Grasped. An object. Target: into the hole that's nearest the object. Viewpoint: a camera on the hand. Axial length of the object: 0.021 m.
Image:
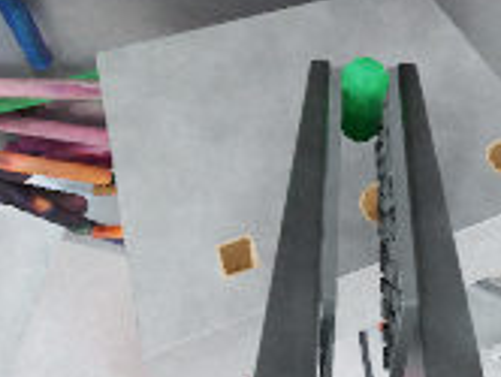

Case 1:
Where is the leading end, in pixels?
[359, 129]
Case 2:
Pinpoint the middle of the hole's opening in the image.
[383, 203]
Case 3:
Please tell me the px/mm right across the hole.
4.1
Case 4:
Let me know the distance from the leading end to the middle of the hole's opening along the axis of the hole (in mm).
28.2 mm
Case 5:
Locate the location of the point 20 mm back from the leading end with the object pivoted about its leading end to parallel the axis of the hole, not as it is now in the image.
[365, 65]
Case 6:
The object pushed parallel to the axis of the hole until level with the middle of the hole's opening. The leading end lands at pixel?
[352, 200]
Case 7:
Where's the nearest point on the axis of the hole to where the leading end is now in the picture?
[395, 133]
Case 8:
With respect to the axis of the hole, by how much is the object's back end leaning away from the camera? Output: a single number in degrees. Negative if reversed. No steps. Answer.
-5
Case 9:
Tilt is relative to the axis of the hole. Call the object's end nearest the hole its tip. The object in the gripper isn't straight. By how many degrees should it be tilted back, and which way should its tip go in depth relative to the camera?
5°, tip toward the camera
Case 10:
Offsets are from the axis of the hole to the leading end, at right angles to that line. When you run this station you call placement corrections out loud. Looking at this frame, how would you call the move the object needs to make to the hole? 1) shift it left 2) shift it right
2
